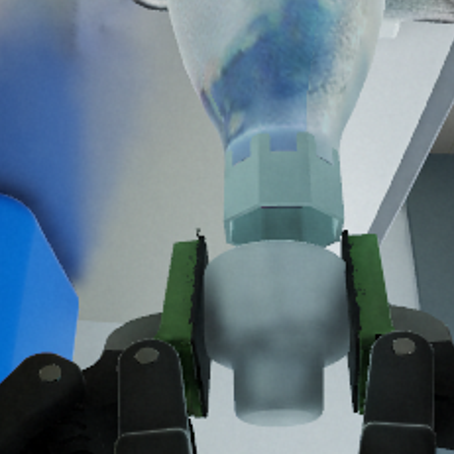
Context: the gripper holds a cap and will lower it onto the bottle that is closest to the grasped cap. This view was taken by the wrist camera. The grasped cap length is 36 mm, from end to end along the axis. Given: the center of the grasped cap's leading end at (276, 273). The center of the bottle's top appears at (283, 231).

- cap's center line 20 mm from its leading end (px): (277, 351)
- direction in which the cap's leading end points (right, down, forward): [-0.01, -0.74, 0.67]
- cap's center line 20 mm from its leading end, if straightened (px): (277, 352)
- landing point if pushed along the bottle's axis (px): (275, 249)
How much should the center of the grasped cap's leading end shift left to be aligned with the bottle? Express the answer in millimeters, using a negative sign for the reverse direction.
-2
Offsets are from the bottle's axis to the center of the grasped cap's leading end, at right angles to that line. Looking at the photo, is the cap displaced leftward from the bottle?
Yes
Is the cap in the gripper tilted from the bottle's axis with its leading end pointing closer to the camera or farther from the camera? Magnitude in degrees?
4° farther
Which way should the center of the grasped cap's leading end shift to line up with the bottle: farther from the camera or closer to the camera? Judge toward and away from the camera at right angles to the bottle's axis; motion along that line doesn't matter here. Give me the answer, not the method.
closer
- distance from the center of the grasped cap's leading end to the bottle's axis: 10 mm
